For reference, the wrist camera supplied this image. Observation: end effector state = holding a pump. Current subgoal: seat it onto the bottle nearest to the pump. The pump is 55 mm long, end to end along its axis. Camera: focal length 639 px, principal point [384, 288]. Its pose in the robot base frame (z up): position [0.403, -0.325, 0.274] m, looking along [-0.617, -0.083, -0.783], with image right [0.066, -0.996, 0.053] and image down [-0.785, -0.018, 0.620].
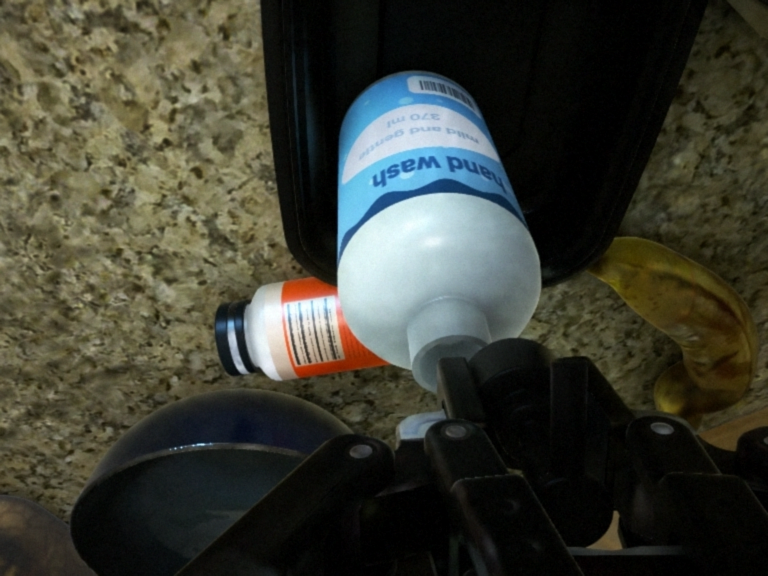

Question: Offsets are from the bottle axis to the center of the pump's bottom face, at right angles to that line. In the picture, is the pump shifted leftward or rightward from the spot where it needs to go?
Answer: It's shifted rightward.

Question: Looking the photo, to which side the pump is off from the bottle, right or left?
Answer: Right

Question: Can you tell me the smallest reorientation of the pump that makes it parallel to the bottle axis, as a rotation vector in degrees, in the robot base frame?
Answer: [4, -22, 0]

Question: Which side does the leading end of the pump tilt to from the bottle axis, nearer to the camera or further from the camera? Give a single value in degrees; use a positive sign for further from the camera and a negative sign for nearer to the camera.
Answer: 22

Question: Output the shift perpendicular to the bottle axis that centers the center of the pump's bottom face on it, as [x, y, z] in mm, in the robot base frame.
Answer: [-5.8, 12.9, 0.0]

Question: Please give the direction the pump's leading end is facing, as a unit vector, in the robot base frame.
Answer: [-0.37, -0.07, -0.93]

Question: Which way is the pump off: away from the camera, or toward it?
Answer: toward

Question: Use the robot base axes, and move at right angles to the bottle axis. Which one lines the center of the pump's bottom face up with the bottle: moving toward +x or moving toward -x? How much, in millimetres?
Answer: -x, 5.8 mm

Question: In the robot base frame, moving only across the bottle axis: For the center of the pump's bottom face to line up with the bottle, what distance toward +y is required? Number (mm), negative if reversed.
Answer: 12.9

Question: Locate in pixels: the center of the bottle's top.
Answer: [454, 366]

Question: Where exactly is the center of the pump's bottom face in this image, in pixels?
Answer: [512, 385]

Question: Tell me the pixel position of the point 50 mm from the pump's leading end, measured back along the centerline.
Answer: [563, 500]

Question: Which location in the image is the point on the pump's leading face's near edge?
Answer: [500, 338]

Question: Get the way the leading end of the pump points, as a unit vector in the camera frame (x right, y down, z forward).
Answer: [0.00, -0.28, 0.96]

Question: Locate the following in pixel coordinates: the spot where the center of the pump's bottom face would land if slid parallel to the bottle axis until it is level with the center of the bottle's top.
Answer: [502, 351]
